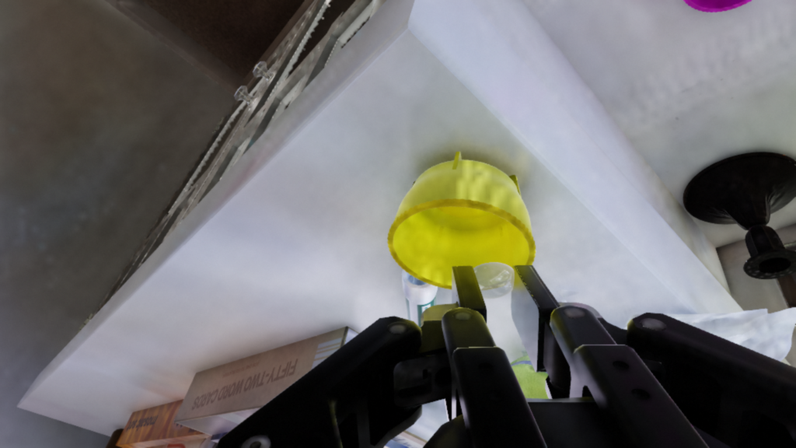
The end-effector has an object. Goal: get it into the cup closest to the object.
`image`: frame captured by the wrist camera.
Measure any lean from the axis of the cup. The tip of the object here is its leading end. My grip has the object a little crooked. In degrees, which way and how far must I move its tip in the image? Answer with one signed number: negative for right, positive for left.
-10°

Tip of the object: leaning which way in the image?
Left

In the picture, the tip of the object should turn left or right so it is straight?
right

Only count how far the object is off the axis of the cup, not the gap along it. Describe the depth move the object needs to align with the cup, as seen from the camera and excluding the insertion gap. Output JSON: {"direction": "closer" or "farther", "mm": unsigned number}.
{"direction": "farther", "mm": 3}

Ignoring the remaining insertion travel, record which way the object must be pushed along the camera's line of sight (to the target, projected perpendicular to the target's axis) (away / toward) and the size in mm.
Away, 3 mm

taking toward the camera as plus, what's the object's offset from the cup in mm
+3 mm

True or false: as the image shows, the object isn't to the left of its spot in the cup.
True
